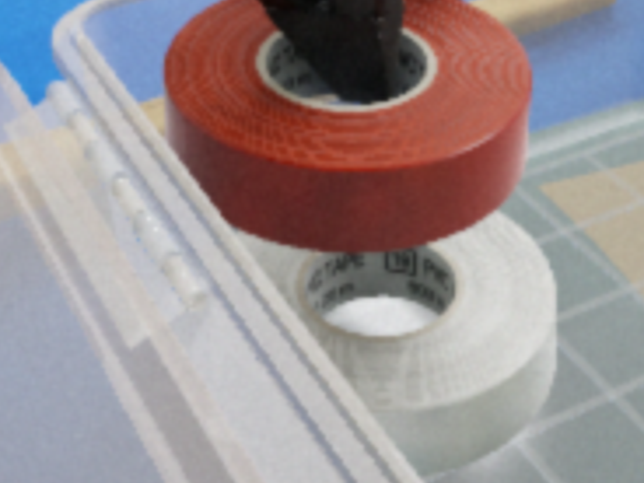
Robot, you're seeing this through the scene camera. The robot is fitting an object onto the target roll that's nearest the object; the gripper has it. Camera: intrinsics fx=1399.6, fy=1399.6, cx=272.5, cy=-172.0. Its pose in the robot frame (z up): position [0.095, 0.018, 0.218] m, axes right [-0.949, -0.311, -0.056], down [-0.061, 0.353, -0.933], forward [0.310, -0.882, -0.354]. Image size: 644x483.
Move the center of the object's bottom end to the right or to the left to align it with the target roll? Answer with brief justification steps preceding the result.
Lower end at x=345, y=137, target roll at x=380, y=282
Gap along the axis ≈ 35.5 mm
Pushed straight on, it lands at x=351, y=281
Its miss has a component of 28.6 px to the left
Scale that way ≈ 4.74 px/mm
Offset = 28.6 / 4.74 = 6.0 mm
Answer: Right

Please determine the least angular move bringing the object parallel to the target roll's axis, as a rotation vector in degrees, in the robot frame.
[0, 3, 0]

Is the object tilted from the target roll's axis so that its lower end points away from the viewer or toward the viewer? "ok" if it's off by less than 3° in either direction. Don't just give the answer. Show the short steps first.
If it were straight, the object would be seen about 57° from end-on
It's seen about 56° from end-on
Its top leans 57 - 56 = 1° toward the viewer, so its lower end points away from the viewer
Answer: ok

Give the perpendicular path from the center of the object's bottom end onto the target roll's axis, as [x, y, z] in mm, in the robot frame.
[-6.0, -1.0, 0.0]

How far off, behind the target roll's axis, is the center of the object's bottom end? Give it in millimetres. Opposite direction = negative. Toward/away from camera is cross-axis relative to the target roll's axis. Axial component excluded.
+0.7

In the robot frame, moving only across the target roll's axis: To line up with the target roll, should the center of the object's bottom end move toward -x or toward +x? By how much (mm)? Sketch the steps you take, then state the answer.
Move to the right ≈ 6.0 mm, along [-0.96, -0.28, 0.00]
Move away from the viewer ≈ -0.7 mm, along [0.28, -0.96, 0.00]
x: 6.0 × -0.96 + -0.7 × 0.28 = -6.0 mm
Answer: -x, 6.0 mm
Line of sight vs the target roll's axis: 51°
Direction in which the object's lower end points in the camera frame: [0.01, 0.93, 0.37]
